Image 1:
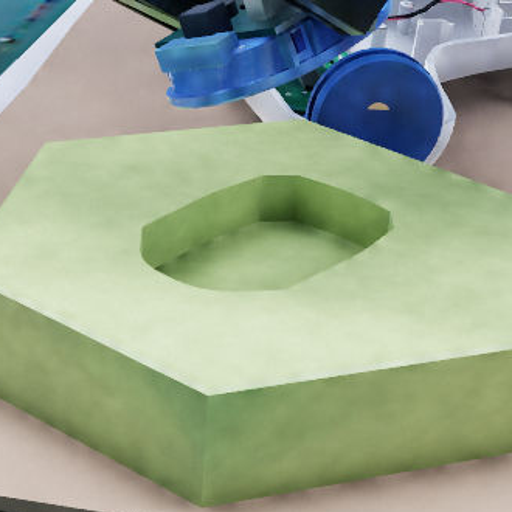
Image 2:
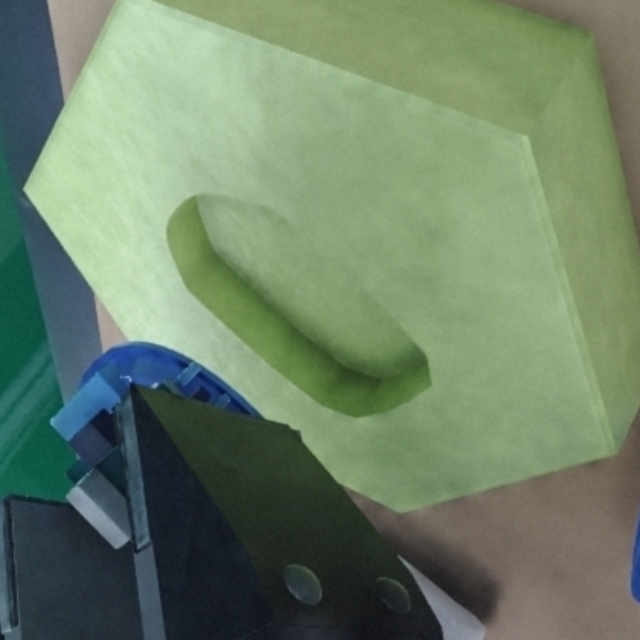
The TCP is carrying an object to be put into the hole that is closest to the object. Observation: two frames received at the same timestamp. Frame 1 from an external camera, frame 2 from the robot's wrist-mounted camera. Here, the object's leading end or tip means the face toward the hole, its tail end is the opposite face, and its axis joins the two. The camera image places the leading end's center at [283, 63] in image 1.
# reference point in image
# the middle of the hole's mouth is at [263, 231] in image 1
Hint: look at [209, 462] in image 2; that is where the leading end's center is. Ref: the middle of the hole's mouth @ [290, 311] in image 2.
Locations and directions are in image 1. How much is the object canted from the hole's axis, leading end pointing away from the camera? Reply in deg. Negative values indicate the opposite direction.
-6

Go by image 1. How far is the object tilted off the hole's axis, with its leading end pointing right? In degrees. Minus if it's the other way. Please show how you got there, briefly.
Leading end at [283, 63]
10 mm back along its center line: [265, 10]
If it were straight, that would be at [287, 9]
The difference has a component of 21.7 px left
At about 5.76 px/mm, that's 21.7 / 5.76 = 3.8 mm
Its tail end leans asin(3.8 / 10) = 22° that way, so its leading end points right
Answer: +22

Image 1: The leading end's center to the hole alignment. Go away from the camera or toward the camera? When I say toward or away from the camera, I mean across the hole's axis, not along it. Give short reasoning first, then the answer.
Image 1: leading end at [283, 63], hole at [263, 231]
Image 2: leading end at [209, 462], hole at [290, 311]
Let g be the gap along the axis, d the offset away from image 1's camera, and s the offset to the right in image 1
s ≈ 1.3 mm
In image 1 it looks 29.7 mm out along the axis: 0.9 g + 0.44 d = 29.7
In image 2 it looks 3.1 mm across the axis (right is positive): 0.9 d + 0.43 s = 3.1
Solving: g = 31.6 mm, d = 2.8 mm
Answer: toward
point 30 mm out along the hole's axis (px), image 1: [274, 78]
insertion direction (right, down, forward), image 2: [0.52, -0.76, 0.39]
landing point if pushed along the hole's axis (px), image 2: [305, 321]
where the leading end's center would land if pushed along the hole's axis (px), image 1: [271, 225]

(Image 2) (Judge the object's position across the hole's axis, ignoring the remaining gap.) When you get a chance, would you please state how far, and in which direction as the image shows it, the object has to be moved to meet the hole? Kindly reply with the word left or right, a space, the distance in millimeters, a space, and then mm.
left 3.1 mm

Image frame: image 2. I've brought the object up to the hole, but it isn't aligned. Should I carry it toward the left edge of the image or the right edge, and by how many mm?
The left edge, 3.1 mm
